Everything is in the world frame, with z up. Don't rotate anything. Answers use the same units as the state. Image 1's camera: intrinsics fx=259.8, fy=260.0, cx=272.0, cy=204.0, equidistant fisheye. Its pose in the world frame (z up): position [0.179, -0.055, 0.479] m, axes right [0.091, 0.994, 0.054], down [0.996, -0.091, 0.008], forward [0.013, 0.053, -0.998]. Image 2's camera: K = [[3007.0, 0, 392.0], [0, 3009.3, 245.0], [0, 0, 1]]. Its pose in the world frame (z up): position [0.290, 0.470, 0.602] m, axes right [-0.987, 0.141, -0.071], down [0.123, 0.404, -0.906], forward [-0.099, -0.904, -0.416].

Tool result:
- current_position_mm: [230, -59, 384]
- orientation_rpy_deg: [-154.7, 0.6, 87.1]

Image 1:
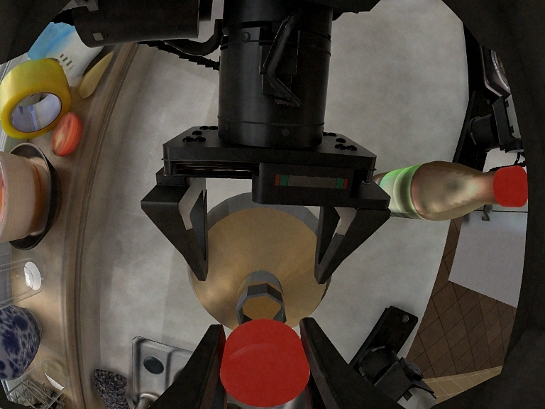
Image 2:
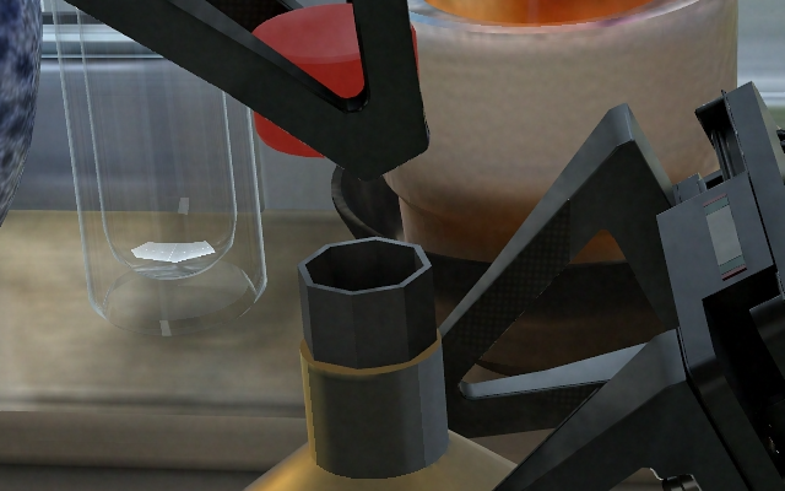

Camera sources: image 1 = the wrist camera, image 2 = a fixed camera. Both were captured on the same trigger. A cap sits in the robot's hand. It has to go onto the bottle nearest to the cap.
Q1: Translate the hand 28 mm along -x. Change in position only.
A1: [-28, 0, 0]

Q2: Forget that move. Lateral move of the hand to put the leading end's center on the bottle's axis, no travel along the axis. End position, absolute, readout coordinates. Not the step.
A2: [227, -59, 384]

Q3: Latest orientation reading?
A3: [-154.7, 0.6, 87.1]
